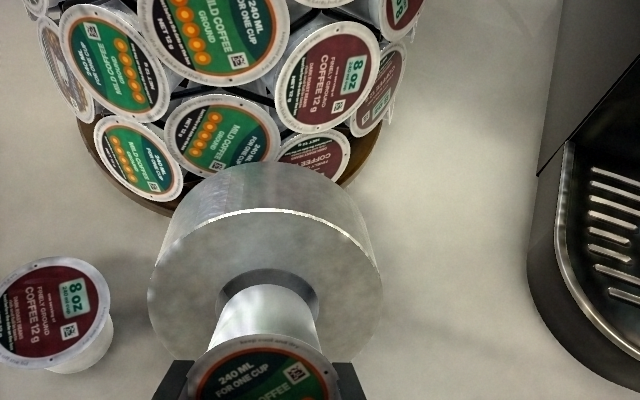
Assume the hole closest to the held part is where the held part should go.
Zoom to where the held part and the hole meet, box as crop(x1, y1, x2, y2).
crop(130, 200, 330, 400)
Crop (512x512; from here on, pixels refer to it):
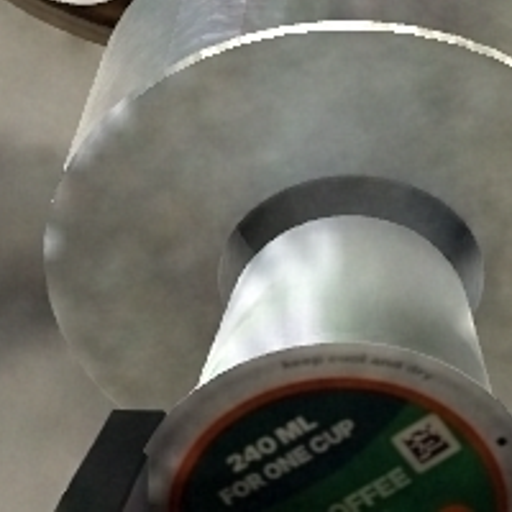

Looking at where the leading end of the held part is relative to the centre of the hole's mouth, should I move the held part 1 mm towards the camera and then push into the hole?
Not yet. Tilt the held part's back end 9.7 degrees away from the camera, pivoting on its leading end. Then make that move, and guide it straight in.
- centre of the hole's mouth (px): [352, 281]
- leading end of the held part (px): [350, 313]
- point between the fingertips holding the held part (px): [342, 482]
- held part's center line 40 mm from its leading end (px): [340, 495]
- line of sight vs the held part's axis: 33.3 degrees
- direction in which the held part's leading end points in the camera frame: [-0.07, -0.34, 0.94]
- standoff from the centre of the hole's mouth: 6 mm
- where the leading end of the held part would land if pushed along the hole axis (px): [350, 285]
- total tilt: 9.8 degrees
